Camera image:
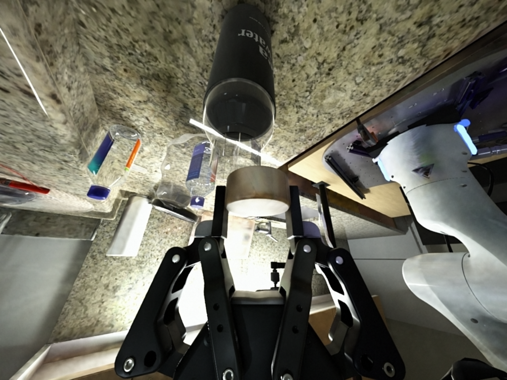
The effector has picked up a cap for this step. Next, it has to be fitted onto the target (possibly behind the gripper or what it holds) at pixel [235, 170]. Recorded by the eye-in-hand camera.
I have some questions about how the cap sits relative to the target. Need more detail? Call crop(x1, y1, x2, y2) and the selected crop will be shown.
crop(150, 60, 330, 240)
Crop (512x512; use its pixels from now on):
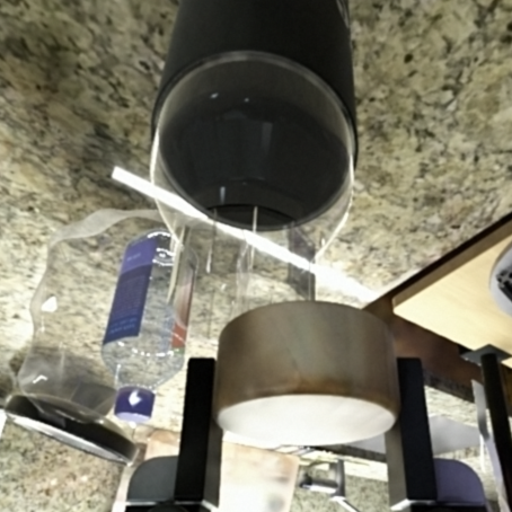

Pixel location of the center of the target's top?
[243, 315]

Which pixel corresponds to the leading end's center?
[305, 346]

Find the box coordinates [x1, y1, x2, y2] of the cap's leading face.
[218, 298, 393, 379]

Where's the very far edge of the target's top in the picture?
[246, 349]

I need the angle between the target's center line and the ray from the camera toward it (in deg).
58 degrees

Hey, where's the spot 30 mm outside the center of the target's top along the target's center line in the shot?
[235, 413]

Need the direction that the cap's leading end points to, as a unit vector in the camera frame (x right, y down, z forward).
[0.01, -0.92, 0.40]

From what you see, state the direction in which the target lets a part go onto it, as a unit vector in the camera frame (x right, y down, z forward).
[0.02, -0.90, 0.43]

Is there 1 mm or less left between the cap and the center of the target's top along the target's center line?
no

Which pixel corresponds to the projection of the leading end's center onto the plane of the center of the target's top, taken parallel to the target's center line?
[305, 320]

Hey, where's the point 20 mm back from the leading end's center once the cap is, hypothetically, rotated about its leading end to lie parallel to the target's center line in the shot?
[305, 412]

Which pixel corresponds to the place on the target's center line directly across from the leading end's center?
[241, 341]

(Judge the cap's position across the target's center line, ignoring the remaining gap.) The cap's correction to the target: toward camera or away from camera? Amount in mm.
Toward camera, 1.1 mm.

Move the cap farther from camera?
No

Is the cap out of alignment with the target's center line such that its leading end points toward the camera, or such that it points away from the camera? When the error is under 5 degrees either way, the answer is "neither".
neither

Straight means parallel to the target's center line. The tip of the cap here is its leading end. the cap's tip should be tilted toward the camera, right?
no
